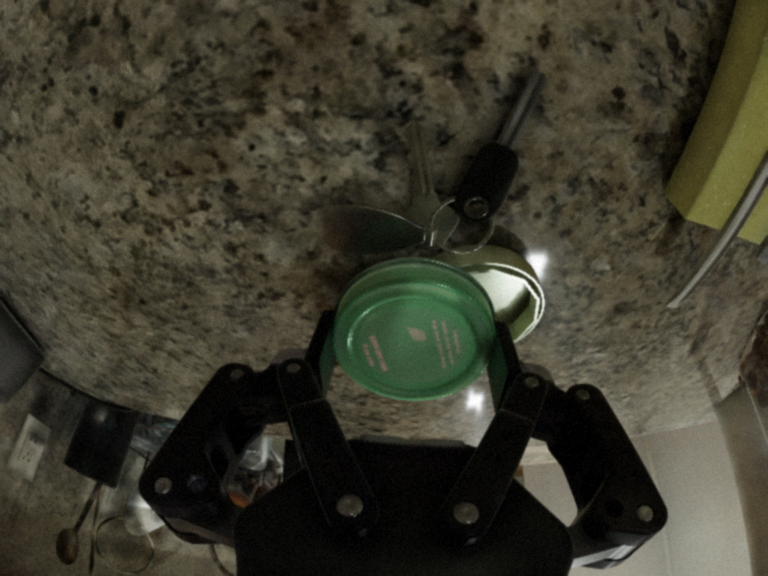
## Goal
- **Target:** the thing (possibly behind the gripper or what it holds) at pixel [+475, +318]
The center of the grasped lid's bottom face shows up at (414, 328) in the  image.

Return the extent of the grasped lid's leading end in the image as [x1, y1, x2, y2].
[333, 256, 495, 381]
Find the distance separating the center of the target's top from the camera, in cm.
17.2 cm
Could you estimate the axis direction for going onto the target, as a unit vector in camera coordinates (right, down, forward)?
[0.05, -0.72, 0.69]
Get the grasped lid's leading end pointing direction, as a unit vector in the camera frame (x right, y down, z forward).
[0.09, -0.56, 0.83]
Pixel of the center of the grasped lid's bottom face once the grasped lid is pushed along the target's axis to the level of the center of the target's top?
(414, 313)
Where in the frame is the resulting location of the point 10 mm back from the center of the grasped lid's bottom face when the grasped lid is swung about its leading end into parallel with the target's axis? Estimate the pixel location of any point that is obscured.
(414, 346)
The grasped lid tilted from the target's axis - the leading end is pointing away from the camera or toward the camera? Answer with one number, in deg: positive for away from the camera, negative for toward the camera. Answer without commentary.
+12.4
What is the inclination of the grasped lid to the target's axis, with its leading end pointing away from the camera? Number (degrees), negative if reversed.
+12.4
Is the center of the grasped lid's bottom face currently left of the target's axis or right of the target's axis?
left
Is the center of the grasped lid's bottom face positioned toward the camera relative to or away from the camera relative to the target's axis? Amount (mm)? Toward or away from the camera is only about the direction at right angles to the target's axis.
toward, 7.1 mm
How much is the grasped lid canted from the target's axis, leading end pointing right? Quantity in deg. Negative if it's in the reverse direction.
-0.2
